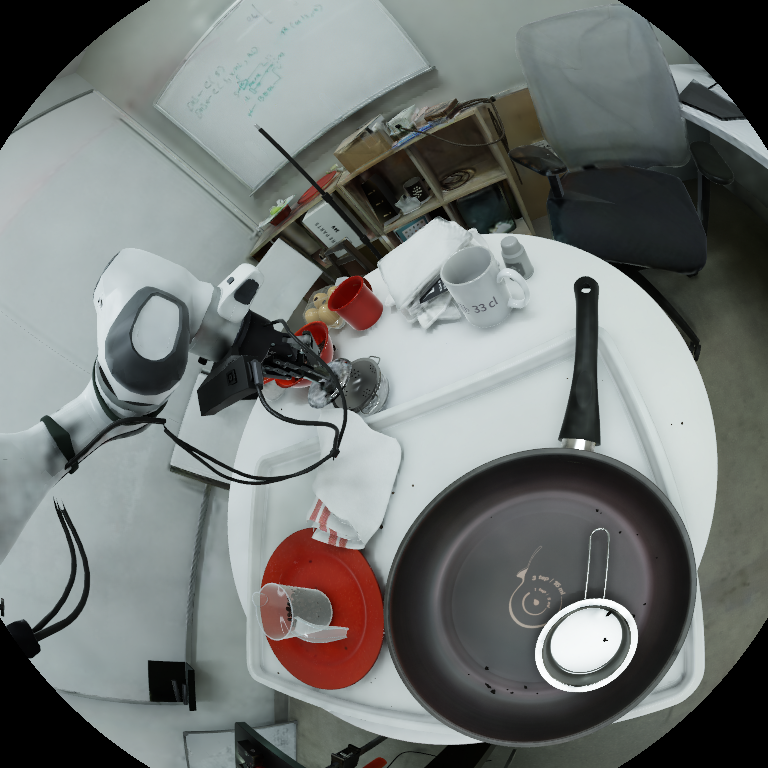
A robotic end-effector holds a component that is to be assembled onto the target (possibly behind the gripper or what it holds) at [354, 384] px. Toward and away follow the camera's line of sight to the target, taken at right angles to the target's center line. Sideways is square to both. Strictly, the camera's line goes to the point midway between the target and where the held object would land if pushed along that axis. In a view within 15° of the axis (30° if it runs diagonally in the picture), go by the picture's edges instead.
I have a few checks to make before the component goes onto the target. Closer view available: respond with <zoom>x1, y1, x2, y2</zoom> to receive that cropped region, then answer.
<zoom>280, 300, 430, 450</zoom>
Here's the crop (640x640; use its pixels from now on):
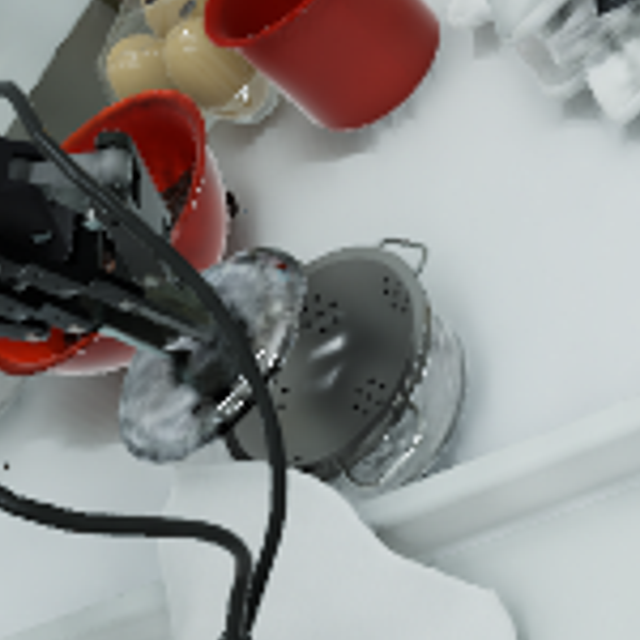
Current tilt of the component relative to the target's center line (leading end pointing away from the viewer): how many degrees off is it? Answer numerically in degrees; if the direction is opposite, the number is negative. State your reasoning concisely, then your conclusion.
If it were straight, the component would be seen about 55° from end-on
It's seen about 61° from end-on
Its back end leans 61 - 55 = 6° away from the viewer, so its leading end points toward the viewer
Answer: -6
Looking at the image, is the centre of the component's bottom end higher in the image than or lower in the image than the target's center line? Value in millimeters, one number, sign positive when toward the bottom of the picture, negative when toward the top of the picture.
+21.8
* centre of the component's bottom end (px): (209, 353)
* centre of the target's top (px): (316, 358)
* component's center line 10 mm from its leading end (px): (191, 339)
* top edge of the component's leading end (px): (287, 252)
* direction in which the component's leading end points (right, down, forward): [0.59, 0.54, 0.61]
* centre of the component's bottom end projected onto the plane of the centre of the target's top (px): (254, 384)
